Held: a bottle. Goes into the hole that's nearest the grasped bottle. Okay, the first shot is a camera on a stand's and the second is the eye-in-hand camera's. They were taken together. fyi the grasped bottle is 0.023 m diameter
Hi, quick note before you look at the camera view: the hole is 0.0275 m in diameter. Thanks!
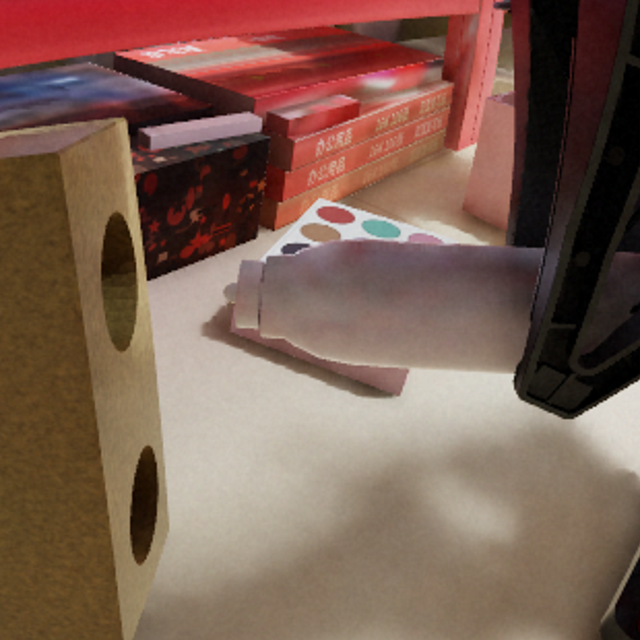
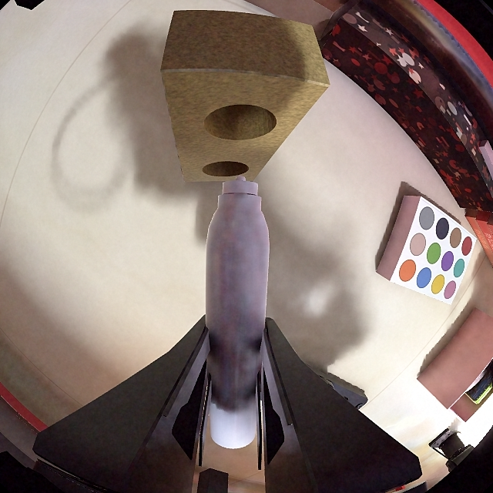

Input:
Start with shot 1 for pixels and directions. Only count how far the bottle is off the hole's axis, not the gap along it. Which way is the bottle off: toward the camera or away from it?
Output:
Away from the camera, 0.9 mm.
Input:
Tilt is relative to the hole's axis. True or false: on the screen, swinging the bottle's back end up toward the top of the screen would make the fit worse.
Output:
False
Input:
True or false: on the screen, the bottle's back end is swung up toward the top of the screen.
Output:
False
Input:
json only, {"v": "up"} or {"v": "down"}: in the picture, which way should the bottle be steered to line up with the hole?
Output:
{"v": "up"}
